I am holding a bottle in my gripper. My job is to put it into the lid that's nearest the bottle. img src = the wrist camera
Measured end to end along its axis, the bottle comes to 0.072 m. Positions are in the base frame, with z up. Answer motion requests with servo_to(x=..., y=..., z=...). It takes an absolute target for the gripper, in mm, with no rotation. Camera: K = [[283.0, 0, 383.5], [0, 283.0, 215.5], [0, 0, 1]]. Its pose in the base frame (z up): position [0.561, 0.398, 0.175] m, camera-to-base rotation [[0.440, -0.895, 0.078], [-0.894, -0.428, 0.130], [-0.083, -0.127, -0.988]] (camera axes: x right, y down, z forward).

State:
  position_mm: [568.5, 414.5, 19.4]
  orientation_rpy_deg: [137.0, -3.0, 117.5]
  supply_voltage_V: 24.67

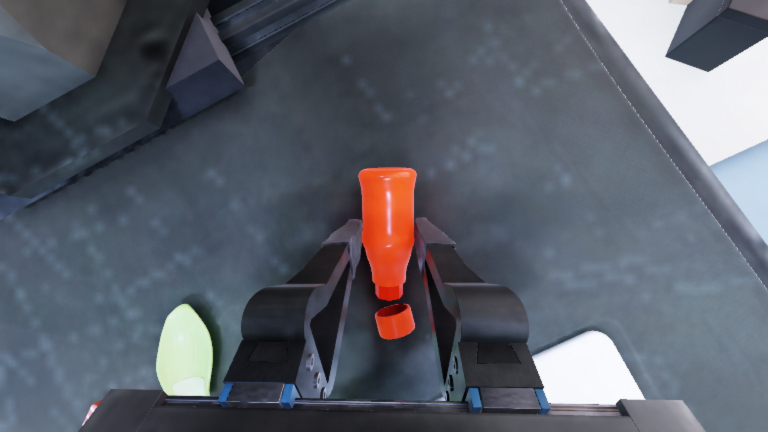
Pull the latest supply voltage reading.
24.67 V
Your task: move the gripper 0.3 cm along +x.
servo_to(x=571.5, y=414.5, z=19.4)
